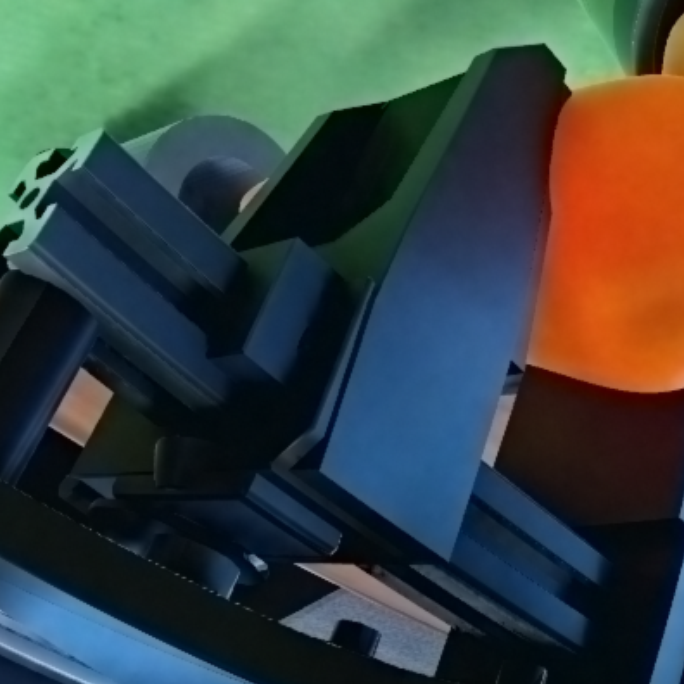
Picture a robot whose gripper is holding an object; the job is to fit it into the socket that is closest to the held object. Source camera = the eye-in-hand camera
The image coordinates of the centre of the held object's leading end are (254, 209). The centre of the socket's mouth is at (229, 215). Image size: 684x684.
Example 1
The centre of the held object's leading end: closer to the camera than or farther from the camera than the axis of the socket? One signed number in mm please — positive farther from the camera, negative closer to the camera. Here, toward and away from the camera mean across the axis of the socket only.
3.3
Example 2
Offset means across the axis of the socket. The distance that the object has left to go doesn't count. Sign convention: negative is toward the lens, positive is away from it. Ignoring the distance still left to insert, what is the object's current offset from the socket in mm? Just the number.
3.3
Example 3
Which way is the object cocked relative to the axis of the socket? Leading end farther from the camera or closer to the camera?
Farther
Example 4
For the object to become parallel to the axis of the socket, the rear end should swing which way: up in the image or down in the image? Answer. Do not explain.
Up
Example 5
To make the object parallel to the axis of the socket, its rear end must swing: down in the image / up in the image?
Up
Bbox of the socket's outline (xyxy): [177, 156, 277, 275]
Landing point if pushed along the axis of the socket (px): (246, 211)
